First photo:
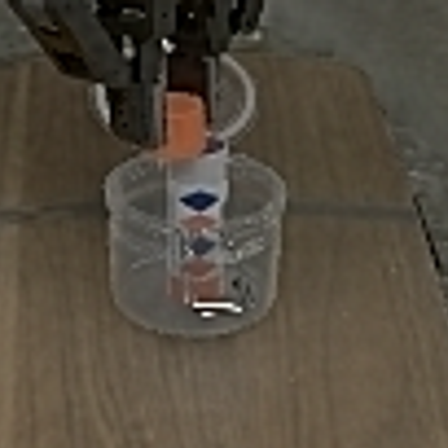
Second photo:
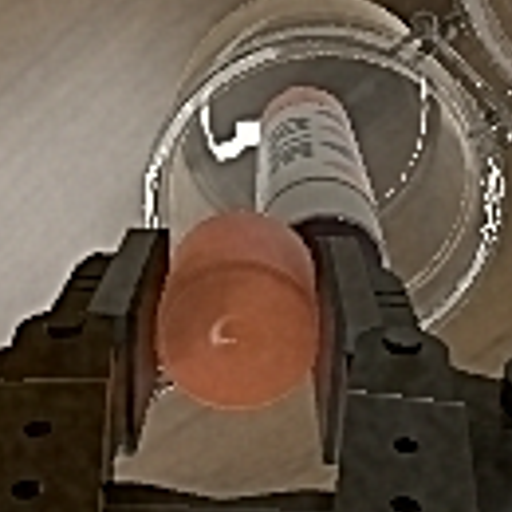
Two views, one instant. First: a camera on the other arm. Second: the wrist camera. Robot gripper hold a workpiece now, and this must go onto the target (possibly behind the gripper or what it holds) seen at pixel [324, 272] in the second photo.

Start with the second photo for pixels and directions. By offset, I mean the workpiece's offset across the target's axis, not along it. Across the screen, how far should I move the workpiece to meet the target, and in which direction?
16 mm to the right
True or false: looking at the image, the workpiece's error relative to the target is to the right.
False
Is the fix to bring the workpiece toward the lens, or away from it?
Away from the lens, 2 mm.
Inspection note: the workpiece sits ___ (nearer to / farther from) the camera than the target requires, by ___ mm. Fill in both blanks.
Nearer to, 2 mm
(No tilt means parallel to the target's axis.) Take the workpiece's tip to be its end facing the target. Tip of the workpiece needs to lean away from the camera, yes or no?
No
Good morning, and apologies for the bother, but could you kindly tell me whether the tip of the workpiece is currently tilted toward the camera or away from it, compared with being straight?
Away
